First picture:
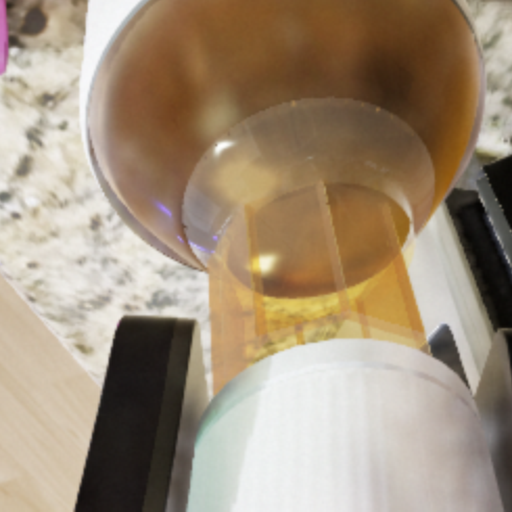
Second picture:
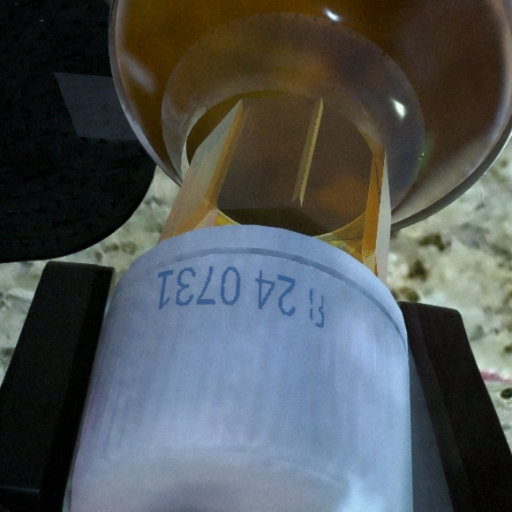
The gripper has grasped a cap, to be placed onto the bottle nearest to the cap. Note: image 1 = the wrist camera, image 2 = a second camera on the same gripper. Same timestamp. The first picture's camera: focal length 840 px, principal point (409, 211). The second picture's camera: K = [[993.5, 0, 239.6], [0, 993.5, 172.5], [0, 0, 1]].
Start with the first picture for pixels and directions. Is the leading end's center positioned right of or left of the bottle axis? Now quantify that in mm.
0.0 mm

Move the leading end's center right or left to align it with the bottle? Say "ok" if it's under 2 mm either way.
ok

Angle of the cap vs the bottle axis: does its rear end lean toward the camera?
yes

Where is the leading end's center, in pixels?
(340, 445)

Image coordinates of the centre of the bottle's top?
(330, 390)

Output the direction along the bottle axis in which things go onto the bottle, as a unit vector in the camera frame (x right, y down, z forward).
[-0.21, -0.64, 0.73]

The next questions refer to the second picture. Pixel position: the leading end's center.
(255, 337)

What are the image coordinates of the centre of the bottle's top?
(266, 291)

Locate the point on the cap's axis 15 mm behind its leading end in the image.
(239, 461)

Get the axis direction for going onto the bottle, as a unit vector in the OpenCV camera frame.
[0.18, -0.51, 0.84]

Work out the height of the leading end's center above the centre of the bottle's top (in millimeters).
7.4 mm

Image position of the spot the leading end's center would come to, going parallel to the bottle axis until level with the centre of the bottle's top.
(267, 292)

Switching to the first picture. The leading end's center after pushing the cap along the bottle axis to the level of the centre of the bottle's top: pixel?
(330, 389)
